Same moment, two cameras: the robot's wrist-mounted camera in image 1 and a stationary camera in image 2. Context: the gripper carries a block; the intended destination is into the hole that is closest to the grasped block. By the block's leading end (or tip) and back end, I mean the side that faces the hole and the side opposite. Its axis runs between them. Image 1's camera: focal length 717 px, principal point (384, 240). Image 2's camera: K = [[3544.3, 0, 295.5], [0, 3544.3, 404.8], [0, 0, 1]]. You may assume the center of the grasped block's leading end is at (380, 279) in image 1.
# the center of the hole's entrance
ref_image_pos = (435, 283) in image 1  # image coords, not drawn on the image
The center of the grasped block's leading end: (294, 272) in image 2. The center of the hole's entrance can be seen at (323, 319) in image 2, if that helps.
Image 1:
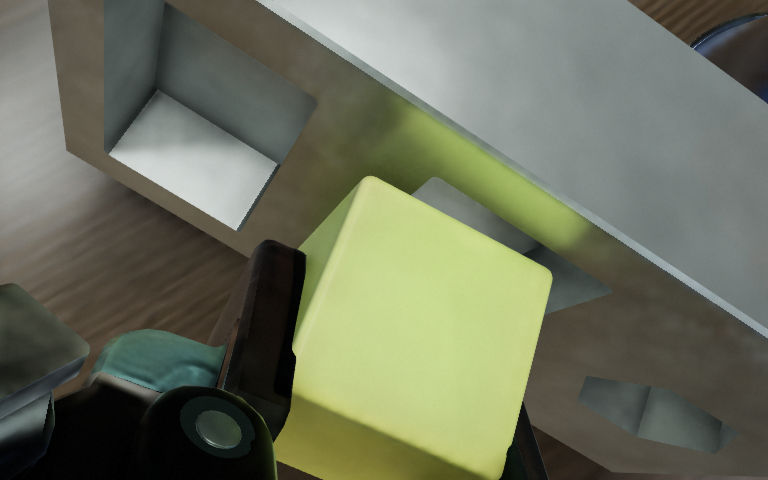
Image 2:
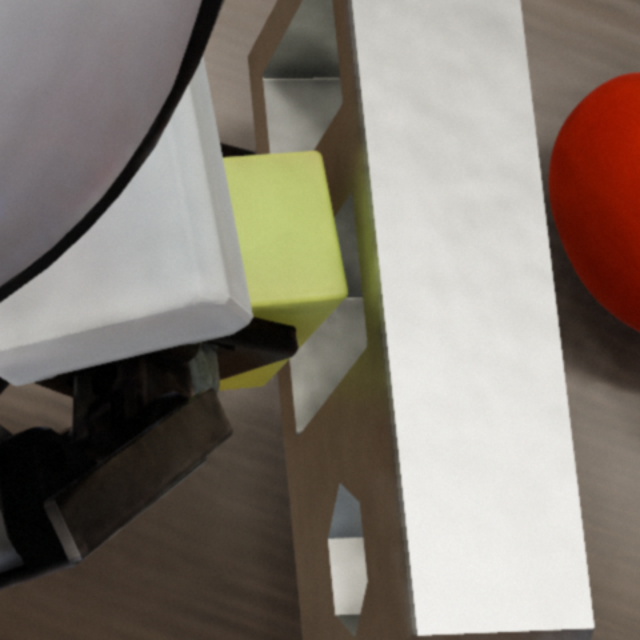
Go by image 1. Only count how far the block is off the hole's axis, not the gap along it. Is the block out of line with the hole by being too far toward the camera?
Yes

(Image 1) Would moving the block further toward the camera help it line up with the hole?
No

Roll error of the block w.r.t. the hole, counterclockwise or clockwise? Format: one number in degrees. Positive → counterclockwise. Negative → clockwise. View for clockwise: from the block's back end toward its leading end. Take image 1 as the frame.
-1

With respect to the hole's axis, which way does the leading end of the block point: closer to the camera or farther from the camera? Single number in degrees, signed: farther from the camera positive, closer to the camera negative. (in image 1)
+1

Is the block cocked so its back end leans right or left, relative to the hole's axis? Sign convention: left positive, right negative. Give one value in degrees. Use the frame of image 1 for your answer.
-6

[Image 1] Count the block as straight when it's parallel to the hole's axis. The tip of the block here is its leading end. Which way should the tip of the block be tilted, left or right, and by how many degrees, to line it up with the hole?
Right, 6 degrees
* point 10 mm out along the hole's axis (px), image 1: (412, 332)
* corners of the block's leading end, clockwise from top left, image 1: (367, 168), (558, 270), (387, 346), (258, 285)
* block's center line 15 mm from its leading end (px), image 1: (349, 361)
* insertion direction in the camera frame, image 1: [0.42, -0.81, 0.41]
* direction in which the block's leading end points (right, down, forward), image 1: [0.32, -0.84, 0.43]
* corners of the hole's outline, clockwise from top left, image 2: (351, 191), (367, 345), (297, 438), (283, 294)
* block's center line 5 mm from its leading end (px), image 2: (270, 274)
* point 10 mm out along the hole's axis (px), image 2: (273, 320)
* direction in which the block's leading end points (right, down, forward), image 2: [0.95, -0.10, 0.30]
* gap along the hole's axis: 5.3 mm
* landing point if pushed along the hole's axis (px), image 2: (320, 271)
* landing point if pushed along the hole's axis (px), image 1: (393, 253)
